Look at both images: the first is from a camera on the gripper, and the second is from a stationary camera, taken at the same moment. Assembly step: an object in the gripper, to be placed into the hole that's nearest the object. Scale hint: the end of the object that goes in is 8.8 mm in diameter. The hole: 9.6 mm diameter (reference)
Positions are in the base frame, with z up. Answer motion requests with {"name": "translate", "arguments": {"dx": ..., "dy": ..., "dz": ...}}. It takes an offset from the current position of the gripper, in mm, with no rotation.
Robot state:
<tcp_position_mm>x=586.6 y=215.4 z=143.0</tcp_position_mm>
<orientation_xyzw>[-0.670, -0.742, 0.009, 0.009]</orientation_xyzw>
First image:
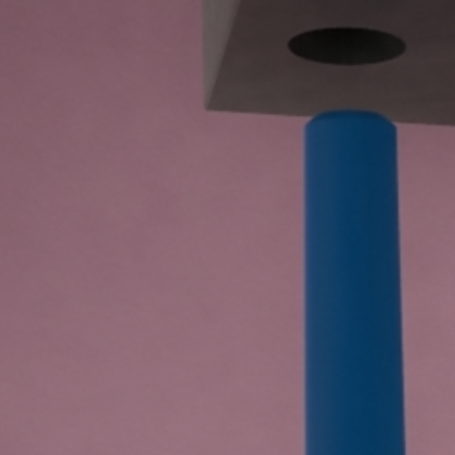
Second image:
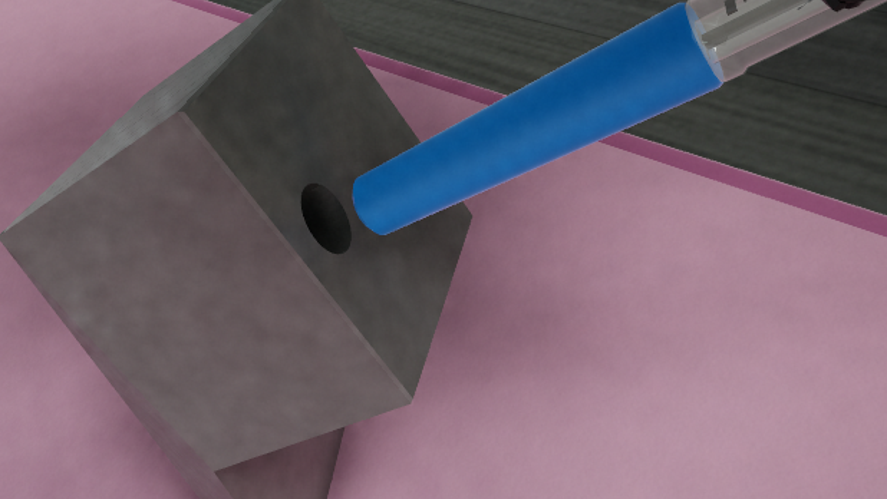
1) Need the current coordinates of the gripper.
x=586.6 y=215.4 z=143.0
